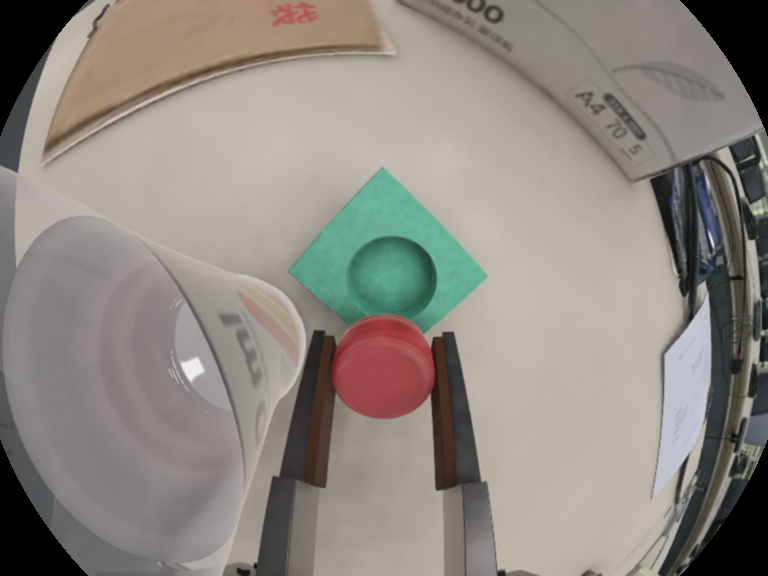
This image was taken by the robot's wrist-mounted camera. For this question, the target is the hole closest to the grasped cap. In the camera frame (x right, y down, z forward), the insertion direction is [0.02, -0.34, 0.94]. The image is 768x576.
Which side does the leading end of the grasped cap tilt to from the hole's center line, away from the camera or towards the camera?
Away
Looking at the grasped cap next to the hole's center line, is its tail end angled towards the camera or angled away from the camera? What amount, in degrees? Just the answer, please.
Towards, 5°
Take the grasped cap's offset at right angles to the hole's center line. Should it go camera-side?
Yes.
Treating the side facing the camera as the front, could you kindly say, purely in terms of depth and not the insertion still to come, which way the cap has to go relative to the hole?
Toward the front
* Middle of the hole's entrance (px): (391, 281)
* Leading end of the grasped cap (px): (383, 355)
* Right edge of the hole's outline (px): (437, 282)
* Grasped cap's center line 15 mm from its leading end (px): (382, 378)
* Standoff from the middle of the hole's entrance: 14 mm
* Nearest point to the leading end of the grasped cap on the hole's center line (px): (391, 295)
